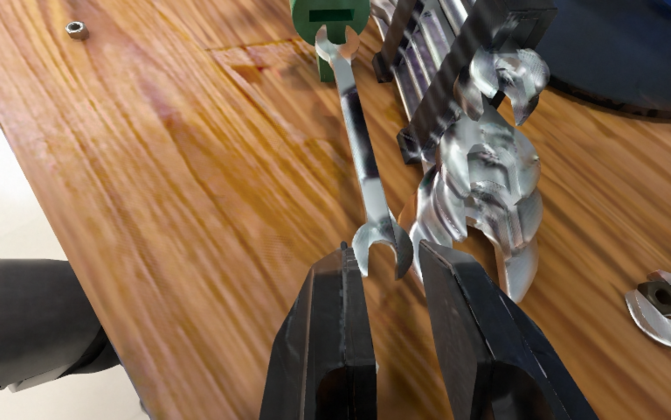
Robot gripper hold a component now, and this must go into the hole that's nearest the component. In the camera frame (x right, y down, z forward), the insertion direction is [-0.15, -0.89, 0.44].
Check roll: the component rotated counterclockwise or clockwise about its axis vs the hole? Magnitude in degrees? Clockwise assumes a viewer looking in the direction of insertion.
Clockwise, 2°
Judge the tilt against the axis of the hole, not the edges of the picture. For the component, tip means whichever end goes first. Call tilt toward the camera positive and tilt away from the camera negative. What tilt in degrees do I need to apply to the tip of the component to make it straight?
-6°
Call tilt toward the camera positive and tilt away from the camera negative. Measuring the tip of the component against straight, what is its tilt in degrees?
+6°
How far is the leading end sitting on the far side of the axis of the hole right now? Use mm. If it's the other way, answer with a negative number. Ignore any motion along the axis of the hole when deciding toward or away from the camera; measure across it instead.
-0.1
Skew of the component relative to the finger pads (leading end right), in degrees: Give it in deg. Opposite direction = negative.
-8
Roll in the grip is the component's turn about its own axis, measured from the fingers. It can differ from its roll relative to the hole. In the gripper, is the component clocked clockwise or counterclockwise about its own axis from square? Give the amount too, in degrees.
Clockwise, 9°
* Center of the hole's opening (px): [331, 15]
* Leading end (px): [334, 28]
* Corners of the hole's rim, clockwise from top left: [309, 10], [354, 8], [353, 20], [309, 21]
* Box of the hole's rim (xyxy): [309, 8, 354, 21]
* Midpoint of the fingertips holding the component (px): [382, 249]
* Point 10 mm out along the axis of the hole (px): [335, 31]
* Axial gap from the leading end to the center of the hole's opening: 7.9 mm
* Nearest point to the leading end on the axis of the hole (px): [334, 28]
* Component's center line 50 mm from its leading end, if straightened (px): [357, 127]
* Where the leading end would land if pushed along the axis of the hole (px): [331, 15]
